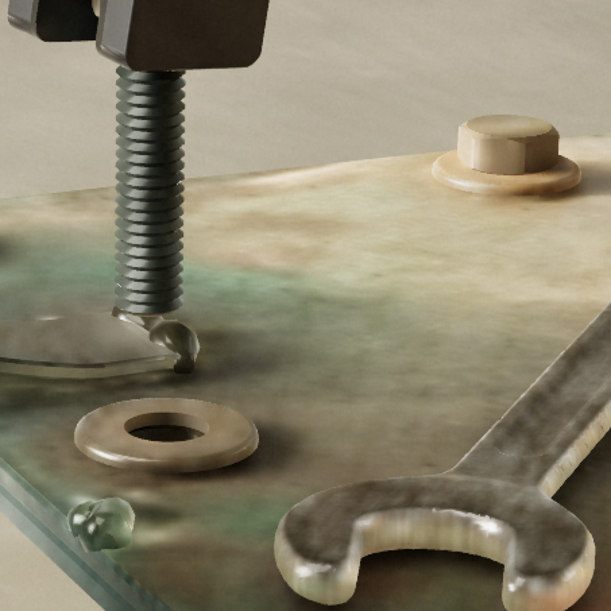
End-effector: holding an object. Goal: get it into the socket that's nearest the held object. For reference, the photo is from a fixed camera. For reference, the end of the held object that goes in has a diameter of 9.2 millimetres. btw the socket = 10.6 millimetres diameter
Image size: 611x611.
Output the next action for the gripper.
Move the object 2.6 mm right and 9.6 mm toward the camera. Then guide it straight in.
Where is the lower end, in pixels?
(148, 307)
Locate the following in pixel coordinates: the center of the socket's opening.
(166, 427)
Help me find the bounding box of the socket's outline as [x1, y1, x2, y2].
[124, 412, 209, 442]
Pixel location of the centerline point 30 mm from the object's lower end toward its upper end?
(150, 88)
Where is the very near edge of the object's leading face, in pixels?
(148, 319)
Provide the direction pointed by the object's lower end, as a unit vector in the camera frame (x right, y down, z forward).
[0.01, 0.94, 0.35]
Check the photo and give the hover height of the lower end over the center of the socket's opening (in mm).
13.2 mm
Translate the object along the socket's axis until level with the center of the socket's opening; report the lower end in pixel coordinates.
(147, 402)
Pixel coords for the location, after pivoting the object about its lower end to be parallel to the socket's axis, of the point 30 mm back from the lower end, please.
(152, 87)
